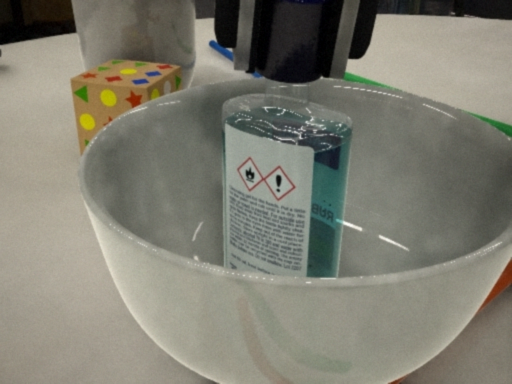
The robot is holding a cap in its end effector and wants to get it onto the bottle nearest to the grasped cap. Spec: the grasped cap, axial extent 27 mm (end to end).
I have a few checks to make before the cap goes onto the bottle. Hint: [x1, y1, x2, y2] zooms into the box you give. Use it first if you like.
[190, 0, 350, 160]
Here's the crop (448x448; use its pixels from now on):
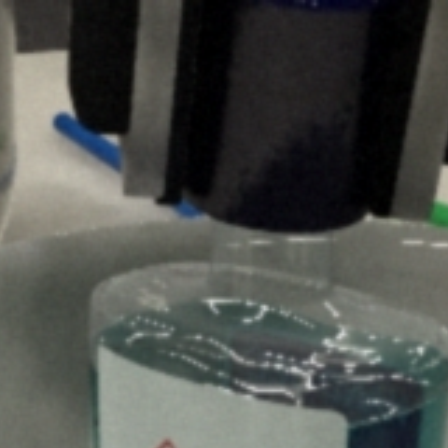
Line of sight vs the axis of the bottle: 71°
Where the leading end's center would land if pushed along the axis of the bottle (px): (270, 288)

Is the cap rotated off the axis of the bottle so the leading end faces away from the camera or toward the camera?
Away

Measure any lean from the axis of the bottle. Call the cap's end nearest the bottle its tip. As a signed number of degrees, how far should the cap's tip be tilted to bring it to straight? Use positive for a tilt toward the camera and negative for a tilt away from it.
+5°

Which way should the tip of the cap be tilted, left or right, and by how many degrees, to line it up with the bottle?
Right, 4 degrees

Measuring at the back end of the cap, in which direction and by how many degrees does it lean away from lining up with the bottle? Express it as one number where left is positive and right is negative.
-4°
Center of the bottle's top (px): (268, 284)
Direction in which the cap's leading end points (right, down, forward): [-0.08, 0.82, 0.56]
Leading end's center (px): (274, 194)
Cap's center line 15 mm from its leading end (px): (289, 70)
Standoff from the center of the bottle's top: 11.9 mm
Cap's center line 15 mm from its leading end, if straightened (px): (279, 66)
